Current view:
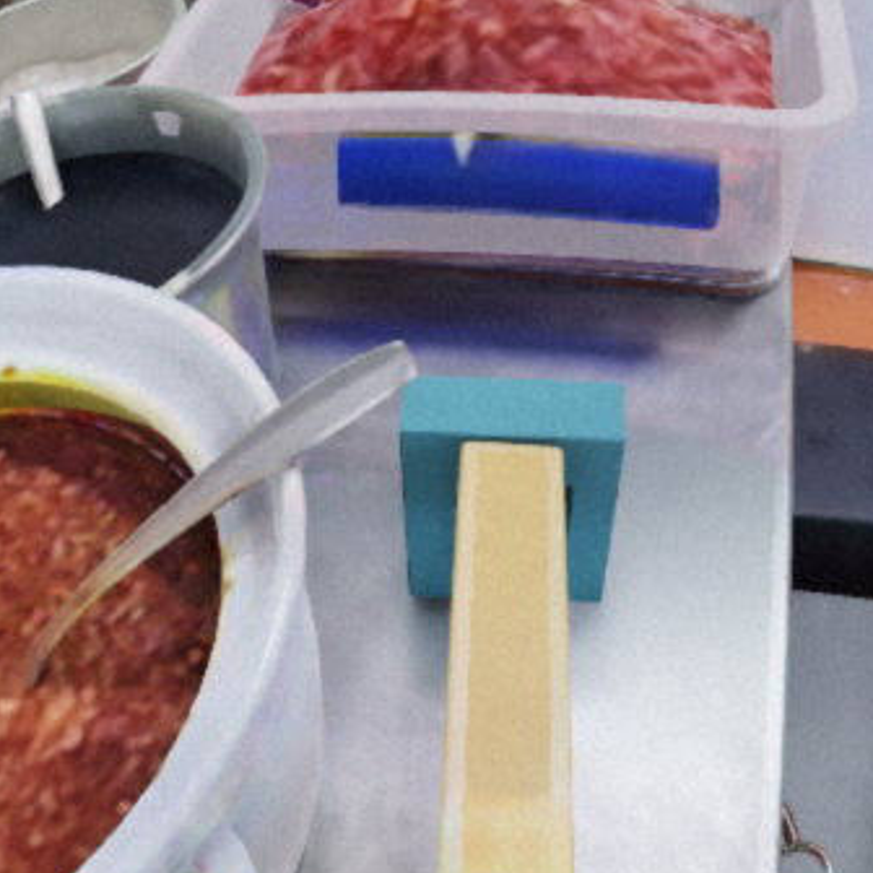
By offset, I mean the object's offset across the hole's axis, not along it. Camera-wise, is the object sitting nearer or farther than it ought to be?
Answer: nearer
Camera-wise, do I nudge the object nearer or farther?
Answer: farther
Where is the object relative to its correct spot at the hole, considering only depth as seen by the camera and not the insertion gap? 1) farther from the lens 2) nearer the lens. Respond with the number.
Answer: 2
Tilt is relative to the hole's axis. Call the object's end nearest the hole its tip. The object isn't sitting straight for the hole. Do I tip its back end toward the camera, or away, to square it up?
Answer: Away
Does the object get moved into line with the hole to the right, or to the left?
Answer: right
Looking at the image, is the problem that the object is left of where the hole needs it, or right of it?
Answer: It's left of it.
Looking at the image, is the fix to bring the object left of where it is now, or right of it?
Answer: The fix is to bring it right.
